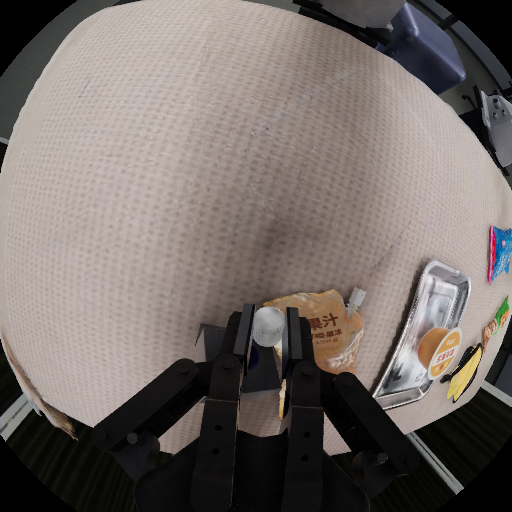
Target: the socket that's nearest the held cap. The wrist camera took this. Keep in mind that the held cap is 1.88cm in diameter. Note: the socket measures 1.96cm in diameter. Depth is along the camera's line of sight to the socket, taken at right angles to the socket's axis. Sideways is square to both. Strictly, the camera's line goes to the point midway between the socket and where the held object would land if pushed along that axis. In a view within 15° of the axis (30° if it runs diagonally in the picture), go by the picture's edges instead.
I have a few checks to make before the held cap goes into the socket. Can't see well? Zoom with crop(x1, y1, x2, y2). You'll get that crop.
crop(230, 300, 340, 410)
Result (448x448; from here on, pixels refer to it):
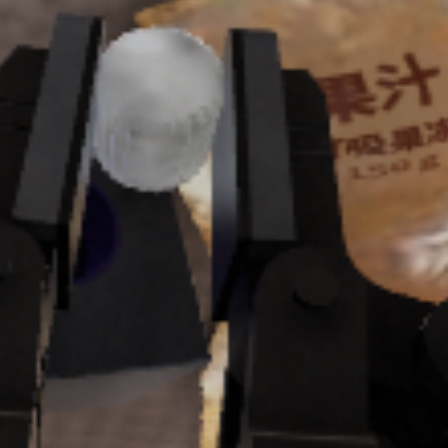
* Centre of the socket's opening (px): (60, 223)
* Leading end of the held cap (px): (151, 141)
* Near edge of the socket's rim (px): (22, 260)
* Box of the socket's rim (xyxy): [2, 170, 115, 279]
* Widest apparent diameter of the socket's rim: 120 px
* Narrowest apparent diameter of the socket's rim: 101 px
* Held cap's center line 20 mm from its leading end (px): (161, 75)
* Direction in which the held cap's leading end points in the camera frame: [-0.03, 0.76, 0.65]
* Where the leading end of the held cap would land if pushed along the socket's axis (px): (116, 177)

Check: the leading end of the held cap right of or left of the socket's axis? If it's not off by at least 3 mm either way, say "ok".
ok

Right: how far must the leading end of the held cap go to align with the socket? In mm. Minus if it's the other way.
-1.2

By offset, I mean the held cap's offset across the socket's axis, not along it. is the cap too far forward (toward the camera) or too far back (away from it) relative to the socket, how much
too far back, 14.5 mm

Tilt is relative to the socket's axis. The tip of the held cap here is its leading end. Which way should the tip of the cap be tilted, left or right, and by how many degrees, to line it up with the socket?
Left, 16 degrees

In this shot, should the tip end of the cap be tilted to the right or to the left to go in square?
It should be tilted to the left.

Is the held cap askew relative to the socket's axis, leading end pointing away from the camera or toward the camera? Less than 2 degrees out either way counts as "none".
Away

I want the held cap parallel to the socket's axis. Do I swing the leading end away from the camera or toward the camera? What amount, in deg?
Toward, 15 degrees
